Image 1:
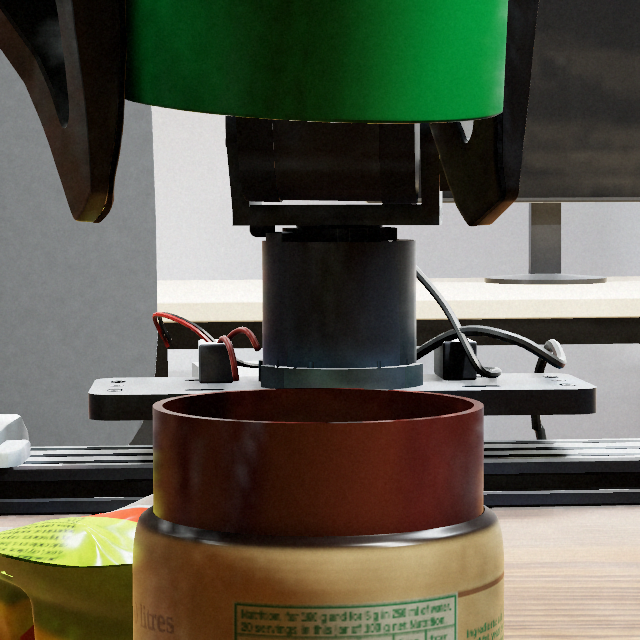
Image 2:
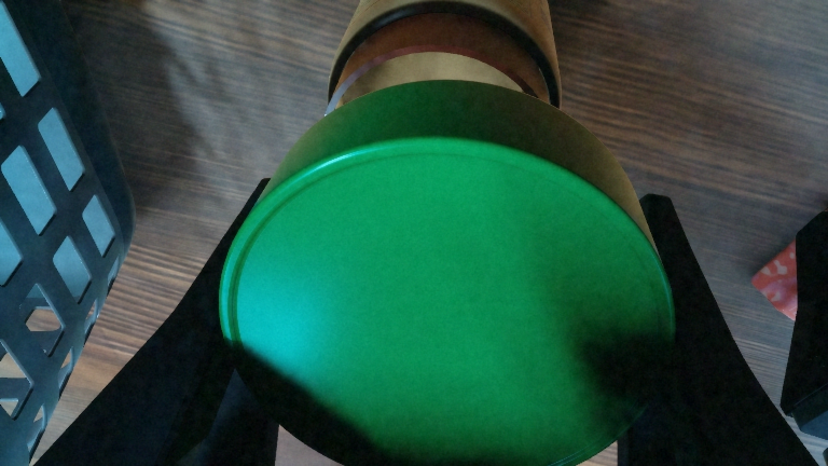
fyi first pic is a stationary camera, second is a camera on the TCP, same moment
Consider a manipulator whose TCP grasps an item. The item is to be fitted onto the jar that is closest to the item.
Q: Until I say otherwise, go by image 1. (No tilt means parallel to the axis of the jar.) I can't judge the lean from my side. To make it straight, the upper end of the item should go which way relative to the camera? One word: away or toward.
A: away
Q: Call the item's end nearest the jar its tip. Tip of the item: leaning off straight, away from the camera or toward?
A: Away
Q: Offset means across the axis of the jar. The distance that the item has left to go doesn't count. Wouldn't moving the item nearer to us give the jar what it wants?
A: No
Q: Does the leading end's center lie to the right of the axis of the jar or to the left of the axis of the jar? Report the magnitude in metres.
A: 0.0016 m left
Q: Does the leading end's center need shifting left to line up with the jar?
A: No
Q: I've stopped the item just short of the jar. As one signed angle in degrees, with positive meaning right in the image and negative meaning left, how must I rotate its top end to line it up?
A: -3°
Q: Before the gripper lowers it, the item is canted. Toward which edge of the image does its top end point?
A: Right
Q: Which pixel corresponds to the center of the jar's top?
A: (318, 403)
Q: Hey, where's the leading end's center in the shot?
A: (308, 100)
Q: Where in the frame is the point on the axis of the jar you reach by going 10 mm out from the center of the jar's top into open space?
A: (318, 347)
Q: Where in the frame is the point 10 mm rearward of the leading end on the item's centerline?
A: (310, 40)
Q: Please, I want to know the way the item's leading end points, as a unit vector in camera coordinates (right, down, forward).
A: [-0.05, 0.98, 0.21]
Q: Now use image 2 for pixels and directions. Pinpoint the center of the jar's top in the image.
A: (435, 156)
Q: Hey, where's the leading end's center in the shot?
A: (447, 266)
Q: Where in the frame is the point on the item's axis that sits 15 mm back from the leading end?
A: (441, 322)
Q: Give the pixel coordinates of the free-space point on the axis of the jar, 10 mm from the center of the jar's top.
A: (432, 179)
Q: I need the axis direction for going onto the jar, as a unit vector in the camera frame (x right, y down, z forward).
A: [0.10, -0.65, 0.75]
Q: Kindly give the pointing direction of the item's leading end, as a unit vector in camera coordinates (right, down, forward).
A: [0.11, -0.52, 0.85]
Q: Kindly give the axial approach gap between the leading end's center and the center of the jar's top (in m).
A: 0.0531
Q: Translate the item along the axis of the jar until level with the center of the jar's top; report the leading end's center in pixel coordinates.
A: (460, 111)
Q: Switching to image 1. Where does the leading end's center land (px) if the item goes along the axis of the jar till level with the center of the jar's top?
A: (309, 412)
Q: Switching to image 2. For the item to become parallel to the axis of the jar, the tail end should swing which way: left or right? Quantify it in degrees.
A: 1 degree right
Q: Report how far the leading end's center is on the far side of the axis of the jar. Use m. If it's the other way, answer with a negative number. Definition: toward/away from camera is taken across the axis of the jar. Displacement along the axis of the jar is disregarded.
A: -0.0134
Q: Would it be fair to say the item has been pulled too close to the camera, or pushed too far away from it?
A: pulled
